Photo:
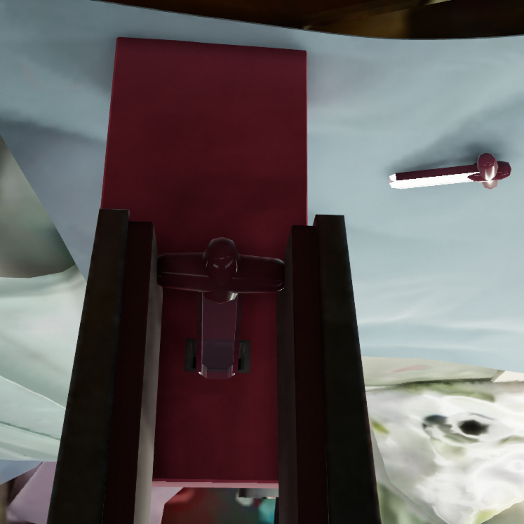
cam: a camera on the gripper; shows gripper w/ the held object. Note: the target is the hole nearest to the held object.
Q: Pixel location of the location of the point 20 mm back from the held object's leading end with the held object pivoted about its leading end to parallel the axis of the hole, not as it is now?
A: x=219, y=347
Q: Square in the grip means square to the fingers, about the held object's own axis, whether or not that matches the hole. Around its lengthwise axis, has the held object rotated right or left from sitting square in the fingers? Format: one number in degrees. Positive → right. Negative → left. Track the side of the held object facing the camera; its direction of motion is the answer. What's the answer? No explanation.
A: -1.7
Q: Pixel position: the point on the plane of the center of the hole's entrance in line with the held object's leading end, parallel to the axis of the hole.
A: x=216, y=375
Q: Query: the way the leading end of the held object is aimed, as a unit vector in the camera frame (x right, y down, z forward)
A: [-0.07, 0.66, 0.75]
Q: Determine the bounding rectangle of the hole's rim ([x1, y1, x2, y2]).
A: [190, 341, 244, 369]
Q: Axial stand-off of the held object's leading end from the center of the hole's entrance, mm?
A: Unclear when looking along the axis: about 0 to 13 mm. A side view would settle it.
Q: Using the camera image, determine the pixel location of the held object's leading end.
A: x=217, y=373
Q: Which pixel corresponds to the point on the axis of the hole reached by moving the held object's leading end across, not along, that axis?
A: x=217, y=353
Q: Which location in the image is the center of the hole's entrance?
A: x=217, y=355
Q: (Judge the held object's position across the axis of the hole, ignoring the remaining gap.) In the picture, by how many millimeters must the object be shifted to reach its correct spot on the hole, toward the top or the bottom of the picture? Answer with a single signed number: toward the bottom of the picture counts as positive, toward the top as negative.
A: -3.2 mm
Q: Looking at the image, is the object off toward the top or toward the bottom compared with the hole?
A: It's off toward the bottom of the image.
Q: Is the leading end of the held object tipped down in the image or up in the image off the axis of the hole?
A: down
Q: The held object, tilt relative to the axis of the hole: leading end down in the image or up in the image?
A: down
